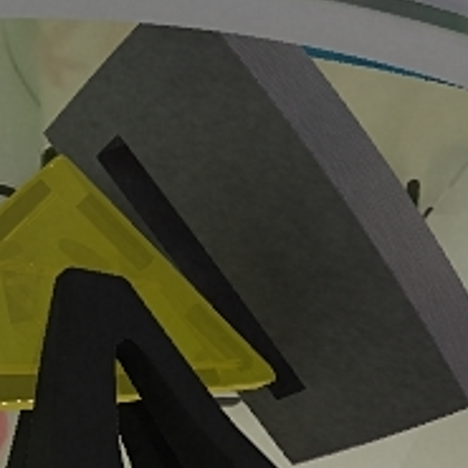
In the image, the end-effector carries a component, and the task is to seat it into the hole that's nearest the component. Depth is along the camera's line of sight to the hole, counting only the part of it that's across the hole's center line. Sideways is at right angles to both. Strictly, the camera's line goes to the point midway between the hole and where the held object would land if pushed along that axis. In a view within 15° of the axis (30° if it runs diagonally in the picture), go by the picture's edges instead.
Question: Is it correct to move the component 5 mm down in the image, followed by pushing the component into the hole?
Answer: No. Swing the component's back end 13.8° up in the image and 3.4° farther from the camera, pivoting on its leading end. Then make that move, and guide it straight in.
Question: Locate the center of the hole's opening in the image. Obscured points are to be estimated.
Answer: (202, 273)
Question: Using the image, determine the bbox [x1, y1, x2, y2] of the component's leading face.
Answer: [48, 151, 276, 380]
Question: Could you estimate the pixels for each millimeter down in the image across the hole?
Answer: 4.2
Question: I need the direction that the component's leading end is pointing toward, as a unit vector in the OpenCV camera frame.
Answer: [0.28, -0.54, 0.79]
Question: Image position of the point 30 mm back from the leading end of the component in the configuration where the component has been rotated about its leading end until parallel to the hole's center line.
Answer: (89, 344)
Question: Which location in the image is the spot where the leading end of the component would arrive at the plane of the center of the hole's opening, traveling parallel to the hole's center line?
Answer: (188, 259)
